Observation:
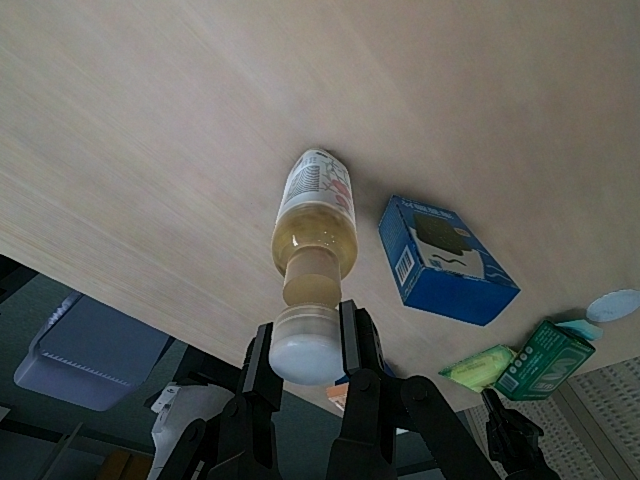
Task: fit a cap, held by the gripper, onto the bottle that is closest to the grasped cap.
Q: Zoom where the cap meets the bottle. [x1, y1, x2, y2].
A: [220, 240, 390, 410]
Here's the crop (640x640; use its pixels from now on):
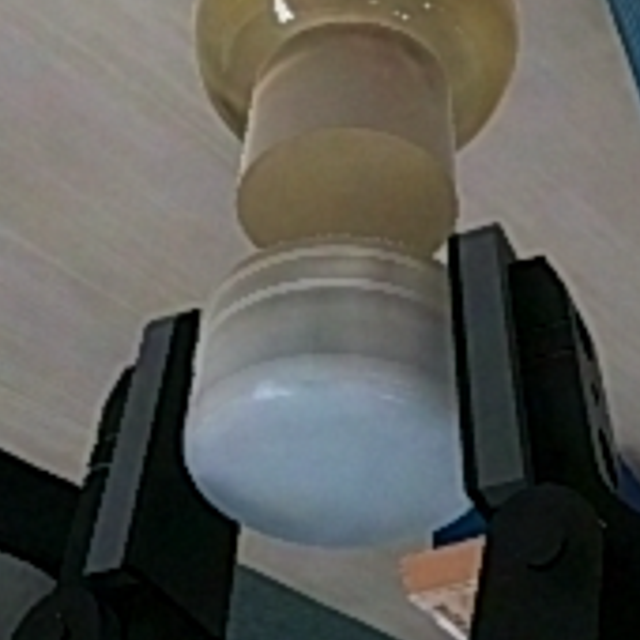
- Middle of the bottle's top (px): (347, 209)
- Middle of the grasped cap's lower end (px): (346, 334)
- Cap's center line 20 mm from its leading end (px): (337, 468)
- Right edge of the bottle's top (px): (459, 214)
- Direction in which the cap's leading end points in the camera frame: [0.03, -0.57, 0.82]
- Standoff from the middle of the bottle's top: 21.3 mm
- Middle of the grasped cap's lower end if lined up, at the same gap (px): (341, 324)
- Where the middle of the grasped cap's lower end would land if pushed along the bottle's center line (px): (351, 219)
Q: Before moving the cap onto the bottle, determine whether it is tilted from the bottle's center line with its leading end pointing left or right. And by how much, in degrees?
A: Right, 1°
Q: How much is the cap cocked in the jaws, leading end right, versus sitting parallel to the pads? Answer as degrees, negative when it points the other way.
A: +1
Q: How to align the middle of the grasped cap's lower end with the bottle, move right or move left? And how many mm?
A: Left, 0.7 mm
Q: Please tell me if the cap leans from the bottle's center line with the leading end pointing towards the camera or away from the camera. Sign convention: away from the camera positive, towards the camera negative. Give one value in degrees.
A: +1
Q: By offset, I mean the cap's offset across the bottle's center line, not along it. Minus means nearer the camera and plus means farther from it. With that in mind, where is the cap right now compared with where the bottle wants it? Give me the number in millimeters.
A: +2.2 mm
